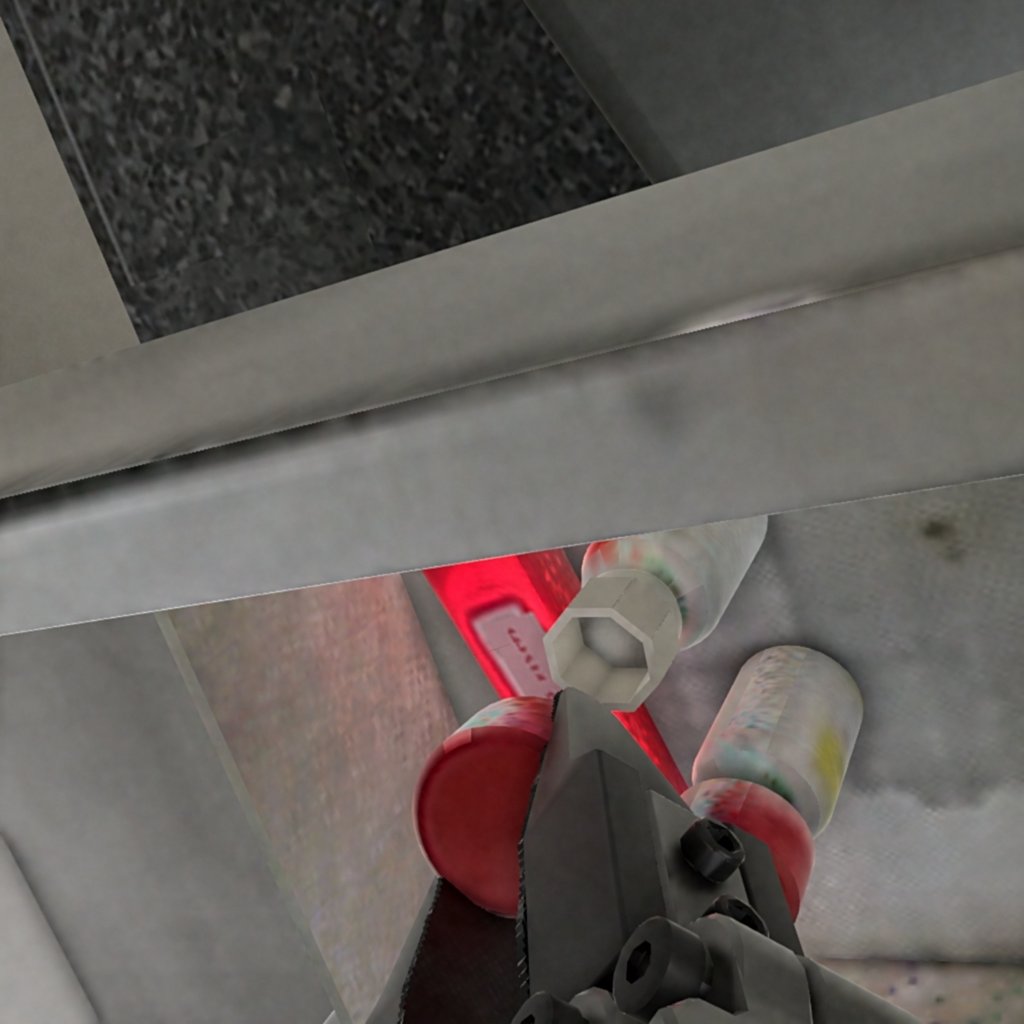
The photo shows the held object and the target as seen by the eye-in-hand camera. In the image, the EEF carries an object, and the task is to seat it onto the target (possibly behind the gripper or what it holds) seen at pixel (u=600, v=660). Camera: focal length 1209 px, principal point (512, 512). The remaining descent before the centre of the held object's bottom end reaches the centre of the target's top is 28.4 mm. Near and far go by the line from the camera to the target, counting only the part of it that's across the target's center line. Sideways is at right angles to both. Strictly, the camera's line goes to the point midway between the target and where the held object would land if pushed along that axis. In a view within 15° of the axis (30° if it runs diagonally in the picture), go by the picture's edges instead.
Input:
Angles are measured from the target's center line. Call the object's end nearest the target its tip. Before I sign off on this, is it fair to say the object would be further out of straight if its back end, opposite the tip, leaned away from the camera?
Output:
No
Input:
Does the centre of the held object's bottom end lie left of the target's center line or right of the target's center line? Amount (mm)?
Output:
2.2 mm right
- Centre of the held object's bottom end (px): (537, 785)
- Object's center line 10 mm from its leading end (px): (511, 816)
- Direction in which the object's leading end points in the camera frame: [0.32, -0.15, 0.93]
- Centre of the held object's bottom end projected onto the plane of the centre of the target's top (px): (614, 668)
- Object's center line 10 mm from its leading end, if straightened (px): (504, 835)
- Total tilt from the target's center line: 16°
